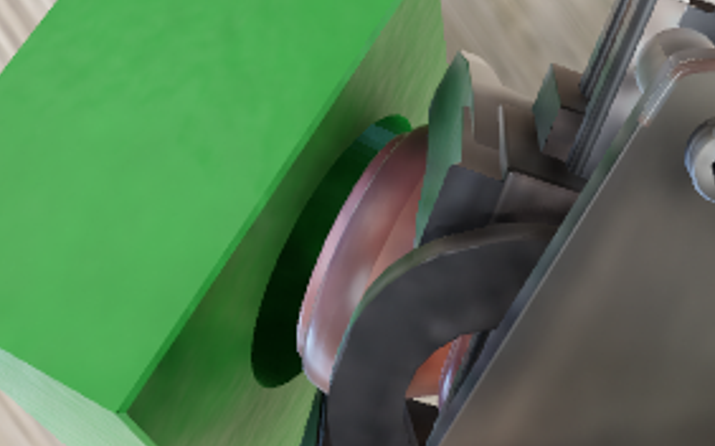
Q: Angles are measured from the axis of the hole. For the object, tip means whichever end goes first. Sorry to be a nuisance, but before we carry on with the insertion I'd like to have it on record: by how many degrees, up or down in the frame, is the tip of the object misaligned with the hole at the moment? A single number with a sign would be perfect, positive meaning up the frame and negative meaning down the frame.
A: -2°

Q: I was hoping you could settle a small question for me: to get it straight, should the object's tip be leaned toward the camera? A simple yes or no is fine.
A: No

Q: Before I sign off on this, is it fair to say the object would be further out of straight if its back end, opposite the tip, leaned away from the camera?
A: Yes

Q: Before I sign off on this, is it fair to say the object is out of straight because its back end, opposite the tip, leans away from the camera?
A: Yes

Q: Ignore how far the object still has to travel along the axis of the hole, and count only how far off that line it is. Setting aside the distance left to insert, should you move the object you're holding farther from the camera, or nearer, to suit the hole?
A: Farther

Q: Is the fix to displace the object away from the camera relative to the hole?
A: Yes

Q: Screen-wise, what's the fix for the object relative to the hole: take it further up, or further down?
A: Take it further down on the screen.
